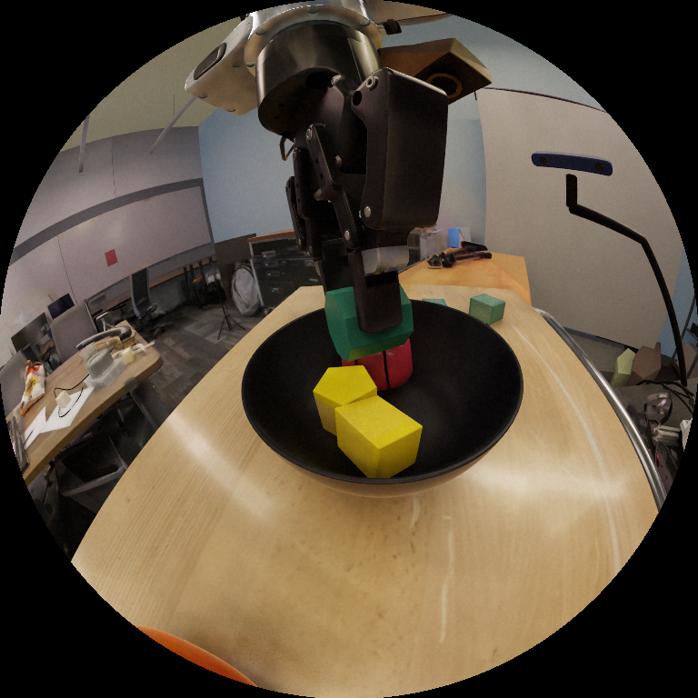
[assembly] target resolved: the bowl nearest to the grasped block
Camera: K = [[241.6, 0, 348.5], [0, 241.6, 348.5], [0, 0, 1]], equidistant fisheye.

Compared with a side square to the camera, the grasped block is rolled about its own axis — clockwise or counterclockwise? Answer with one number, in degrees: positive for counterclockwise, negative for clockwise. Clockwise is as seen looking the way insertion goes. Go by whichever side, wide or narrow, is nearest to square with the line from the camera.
23

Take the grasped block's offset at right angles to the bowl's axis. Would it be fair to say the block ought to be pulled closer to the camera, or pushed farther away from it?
pushed

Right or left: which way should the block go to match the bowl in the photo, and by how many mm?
Right, 6.1 mm

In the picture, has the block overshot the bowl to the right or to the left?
It has overshot to the left.

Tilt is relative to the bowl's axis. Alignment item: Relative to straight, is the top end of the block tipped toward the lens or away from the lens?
The top end is tipped 10° away from the lens.
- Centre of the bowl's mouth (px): (381, 350)
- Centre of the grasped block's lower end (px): (371, 348)
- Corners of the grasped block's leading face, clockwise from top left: (336, 352), (390, 336), (406, 344), (347, 363)
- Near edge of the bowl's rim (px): (388, 478)
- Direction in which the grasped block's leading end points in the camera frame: [0.16, 0.91, 0.37]
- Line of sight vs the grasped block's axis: 67°
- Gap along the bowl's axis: 4.2 mm
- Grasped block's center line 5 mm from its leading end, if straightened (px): (370, 341)
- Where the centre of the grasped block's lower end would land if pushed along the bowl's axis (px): (371, 354)
